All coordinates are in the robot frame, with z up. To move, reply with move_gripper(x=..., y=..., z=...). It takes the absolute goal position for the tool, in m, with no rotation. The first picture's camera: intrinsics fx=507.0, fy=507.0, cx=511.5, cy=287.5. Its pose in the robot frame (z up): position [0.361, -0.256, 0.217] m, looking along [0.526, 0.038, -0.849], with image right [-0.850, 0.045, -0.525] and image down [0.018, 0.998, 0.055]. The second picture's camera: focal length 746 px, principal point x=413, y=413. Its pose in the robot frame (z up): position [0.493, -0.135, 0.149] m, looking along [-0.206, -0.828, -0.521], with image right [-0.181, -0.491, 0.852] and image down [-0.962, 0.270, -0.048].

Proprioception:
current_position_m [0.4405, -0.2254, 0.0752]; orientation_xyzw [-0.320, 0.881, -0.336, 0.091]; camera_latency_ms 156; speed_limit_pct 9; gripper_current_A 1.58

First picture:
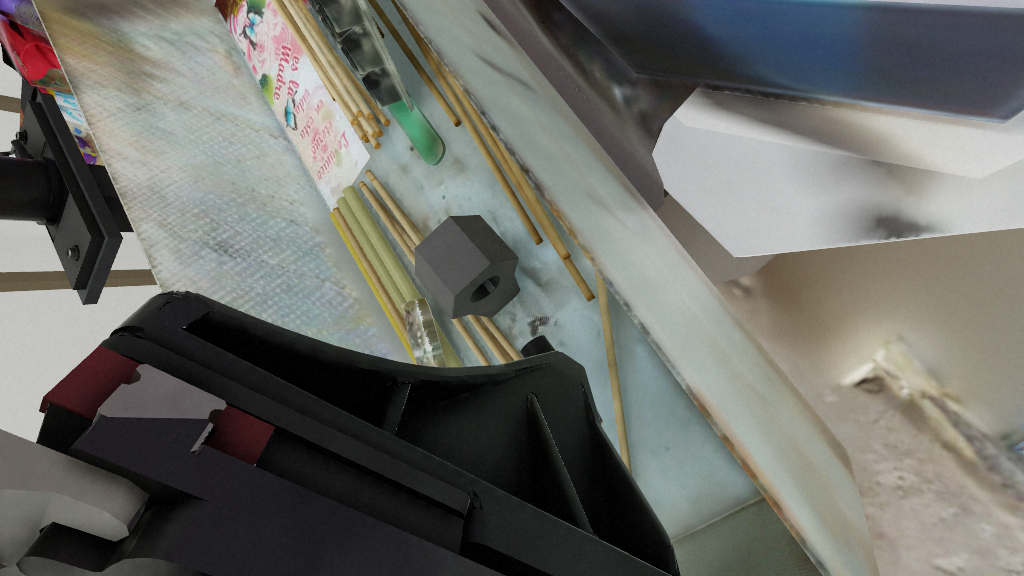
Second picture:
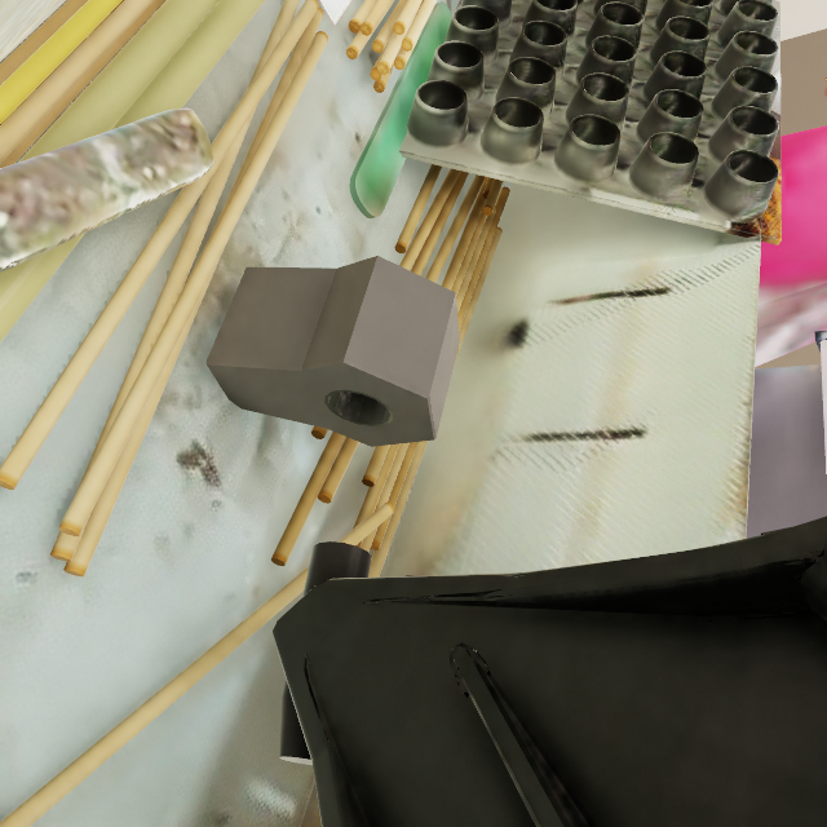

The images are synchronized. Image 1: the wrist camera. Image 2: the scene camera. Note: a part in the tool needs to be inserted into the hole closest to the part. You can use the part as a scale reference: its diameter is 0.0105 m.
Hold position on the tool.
move_gripper(x=0.4405, y=-0.2254, z=0.0752)
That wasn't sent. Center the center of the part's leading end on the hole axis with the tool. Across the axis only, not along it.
move_gripper(x=0.4420, y=-0.2240, z=0.0711)
